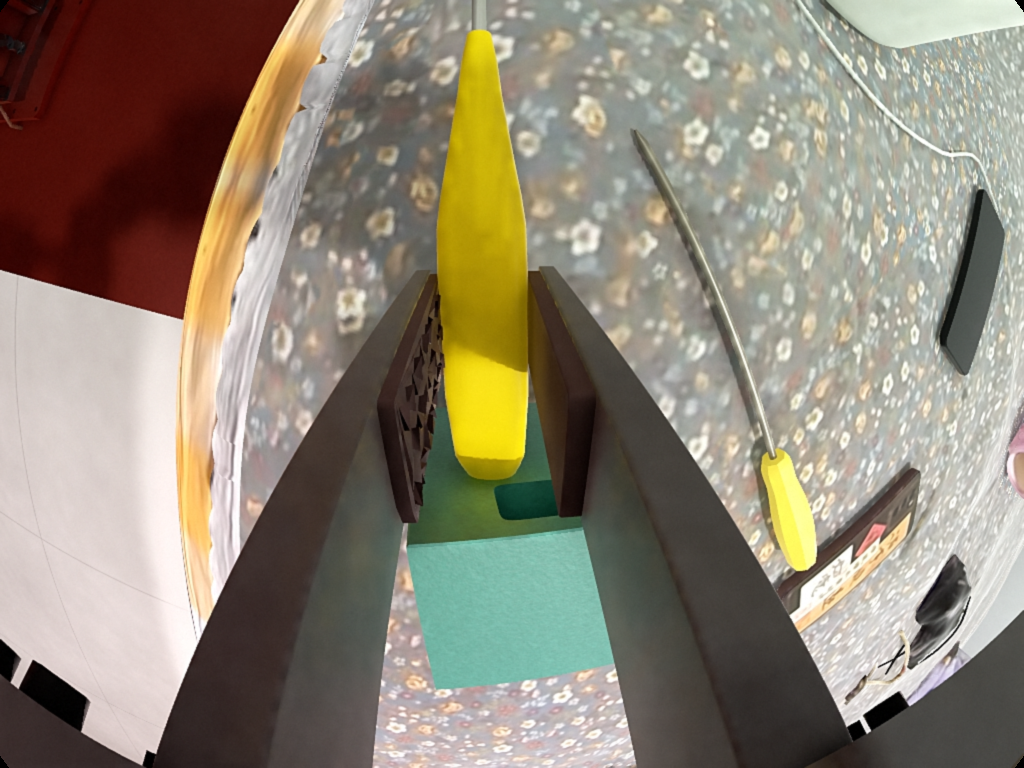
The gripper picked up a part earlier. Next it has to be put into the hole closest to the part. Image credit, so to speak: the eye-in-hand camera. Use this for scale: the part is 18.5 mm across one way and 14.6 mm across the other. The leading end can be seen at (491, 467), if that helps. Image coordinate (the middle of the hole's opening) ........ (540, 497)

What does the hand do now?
Swing the part's back end 10.8° away from the viewer, pivoting on its leading end. Twist it 11.0° anticlockwise, as seen from its back end. Move the part 12 mm to the right and 13 mm toward the viewer. Then slide it straight in.
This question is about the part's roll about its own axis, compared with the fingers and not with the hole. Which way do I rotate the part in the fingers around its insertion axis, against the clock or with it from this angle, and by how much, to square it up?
Against the clock, 4.9°
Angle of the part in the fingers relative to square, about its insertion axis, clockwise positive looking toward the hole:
+4.9°
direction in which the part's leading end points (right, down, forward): [0.01, 0.89, 0.45]
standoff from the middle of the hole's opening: 2 mm
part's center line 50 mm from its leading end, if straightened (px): (484, 268)
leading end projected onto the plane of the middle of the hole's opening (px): (491, 473)
